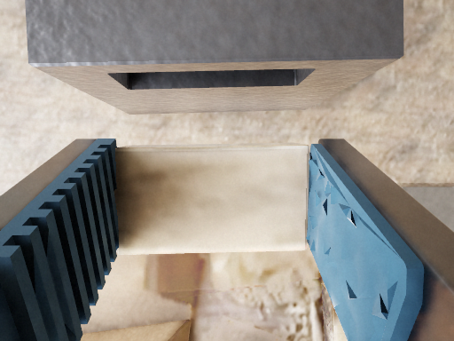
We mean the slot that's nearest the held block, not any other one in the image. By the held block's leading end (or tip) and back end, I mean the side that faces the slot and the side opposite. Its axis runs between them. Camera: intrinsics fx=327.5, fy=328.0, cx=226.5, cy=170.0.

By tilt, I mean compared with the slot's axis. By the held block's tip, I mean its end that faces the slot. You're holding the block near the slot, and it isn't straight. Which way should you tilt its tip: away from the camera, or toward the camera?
away
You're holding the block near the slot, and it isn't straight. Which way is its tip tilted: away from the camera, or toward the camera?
toward
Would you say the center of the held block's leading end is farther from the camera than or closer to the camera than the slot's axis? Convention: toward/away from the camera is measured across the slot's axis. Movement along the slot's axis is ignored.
closer
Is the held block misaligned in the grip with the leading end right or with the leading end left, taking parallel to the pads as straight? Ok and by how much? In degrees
left, 1°
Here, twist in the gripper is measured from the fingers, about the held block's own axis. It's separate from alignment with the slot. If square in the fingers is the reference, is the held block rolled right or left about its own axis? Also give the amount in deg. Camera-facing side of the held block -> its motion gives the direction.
left, 1°
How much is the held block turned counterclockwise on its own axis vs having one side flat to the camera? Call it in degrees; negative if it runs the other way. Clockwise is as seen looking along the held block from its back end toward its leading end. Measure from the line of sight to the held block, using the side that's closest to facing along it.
3
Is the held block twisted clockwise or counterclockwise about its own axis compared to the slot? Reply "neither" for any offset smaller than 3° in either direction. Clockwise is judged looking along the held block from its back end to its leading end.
neither
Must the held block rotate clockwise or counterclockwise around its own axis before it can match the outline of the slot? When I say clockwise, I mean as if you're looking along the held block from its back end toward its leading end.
clockwise
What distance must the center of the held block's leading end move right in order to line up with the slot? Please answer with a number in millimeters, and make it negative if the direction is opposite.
0.7
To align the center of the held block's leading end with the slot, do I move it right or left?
right
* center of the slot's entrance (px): (212, 80)
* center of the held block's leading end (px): (211, 144)
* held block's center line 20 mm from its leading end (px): (214, 225)
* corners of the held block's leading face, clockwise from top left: (110, 147), (130, 144), (296, 141), (310, 143)
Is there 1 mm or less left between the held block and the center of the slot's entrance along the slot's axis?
no
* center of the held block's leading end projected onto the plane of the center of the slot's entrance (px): (209, 77)
